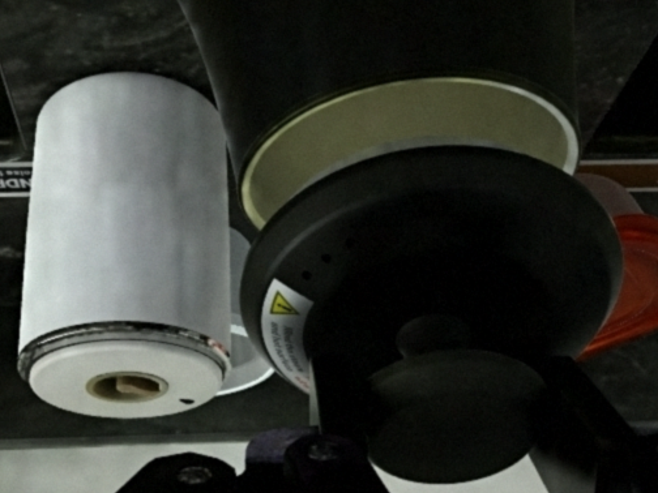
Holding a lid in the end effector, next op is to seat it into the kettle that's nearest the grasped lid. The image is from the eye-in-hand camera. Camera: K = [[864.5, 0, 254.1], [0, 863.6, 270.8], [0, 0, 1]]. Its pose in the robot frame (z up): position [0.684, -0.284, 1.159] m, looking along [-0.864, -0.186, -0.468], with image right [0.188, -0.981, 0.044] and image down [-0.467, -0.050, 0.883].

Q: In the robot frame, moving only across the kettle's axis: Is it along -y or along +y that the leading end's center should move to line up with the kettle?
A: -y
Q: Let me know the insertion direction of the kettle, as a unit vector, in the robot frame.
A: [0.00, 0.00, -1.00]
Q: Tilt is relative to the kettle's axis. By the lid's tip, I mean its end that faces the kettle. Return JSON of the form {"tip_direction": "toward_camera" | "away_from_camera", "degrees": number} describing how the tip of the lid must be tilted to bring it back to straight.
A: {"tip_direction": "toward_camera", "degrees": 16}
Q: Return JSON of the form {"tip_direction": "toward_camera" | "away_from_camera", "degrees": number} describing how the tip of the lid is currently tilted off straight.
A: {"tip_direction": "away_from_camera", "degrees": 16}
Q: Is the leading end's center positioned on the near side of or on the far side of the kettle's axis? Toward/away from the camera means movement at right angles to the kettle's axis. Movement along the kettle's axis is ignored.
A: Near side
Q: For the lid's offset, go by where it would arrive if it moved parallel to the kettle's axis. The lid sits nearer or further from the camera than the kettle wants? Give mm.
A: Nearer, 5.6 mm.
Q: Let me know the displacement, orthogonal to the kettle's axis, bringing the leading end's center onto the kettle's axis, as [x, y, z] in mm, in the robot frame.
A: [-5.4, -1.8, 0.0]
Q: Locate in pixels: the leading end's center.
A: (419, 259)
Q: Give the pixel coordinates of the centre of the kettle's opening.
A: (406, 187)
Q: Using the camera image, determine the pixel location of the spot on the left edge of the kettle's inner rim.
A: (252, 212)
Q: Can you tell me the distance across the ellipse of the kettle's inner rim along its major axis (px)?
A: 323 px
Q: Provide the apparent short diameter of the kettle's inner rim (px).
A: 173 px
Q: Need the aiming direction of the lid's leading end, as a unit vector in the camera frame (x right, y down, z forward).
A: [0.01, -0.72, 0.70]
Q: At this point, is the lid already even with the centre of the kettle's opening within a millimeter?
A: No
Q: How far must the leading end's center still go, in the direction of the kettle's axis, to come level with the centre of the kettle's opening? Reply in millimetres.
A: 22.8 mm
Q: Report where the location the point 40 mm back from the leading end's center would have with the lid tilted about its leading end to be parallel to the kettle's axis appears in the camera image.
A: (446, 433)
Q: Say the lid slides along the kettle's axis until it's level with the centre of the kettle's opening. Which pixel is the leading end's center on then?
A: (406, 174)
